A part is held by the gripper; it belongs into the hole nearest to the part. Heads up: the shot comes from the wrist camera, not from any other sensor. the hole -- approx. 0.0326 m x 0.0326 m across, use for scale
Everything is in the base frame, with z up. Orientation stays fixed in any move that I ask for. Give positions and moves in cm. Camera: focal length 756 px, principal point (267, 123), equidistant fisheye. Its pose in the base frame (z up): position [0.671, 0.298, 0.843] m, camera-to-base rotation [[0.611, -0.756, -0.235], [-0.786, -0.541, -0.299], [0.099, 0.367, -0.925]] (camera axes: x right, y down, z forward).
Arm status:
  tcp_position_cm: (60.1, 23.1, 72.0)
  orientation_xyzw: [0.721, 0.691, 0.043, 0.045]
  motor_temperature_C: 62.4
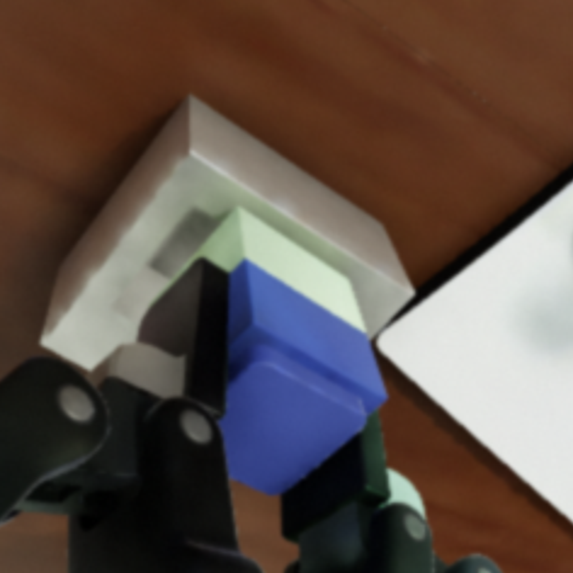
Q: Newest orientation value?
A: [0.721, 0.691, 0.043, 0.045]

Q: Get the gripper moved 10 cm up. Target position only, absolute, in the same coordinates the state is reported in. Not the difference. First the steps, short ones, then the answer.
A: Now at (60.1, 23.1, 72.0)
Move by (0.0, 0.0, 10.0)
x: 60.1 + 0.0 = 60.1
y: 23.1 + 0.0 = 23.1
z: 72.0 + 10.0 = 82.0
=> (60.1, 23.1, 82.0)
